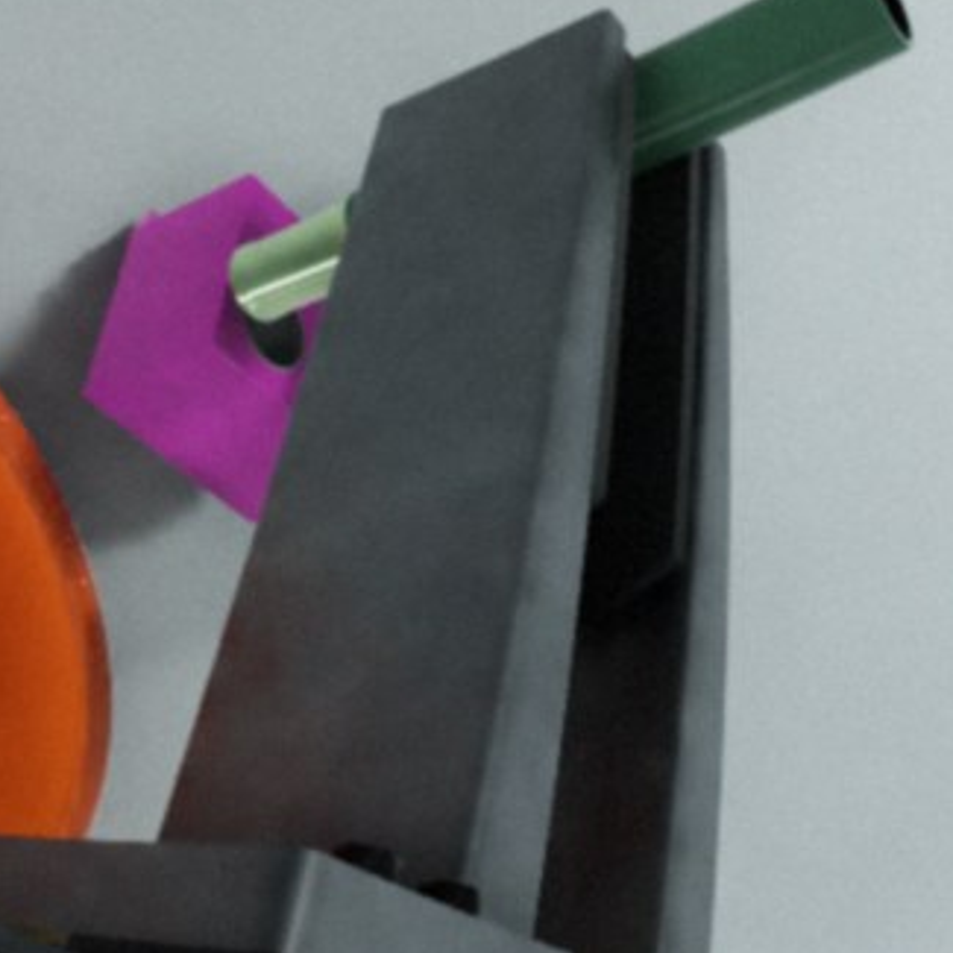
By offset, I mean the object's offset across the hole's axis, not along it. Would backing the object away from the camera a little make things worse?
No
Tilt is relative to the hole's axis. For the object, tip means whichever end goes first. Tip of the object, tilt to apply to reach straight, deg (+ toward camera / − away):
3°
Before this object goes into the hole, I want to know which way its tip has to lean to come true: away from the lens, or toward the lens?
Toward the lens
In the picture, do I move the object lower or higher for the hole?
Move it lower in the picture.
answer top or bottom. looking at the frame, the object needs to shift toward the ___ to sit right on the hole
bottom
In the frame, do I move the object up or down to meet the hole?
down
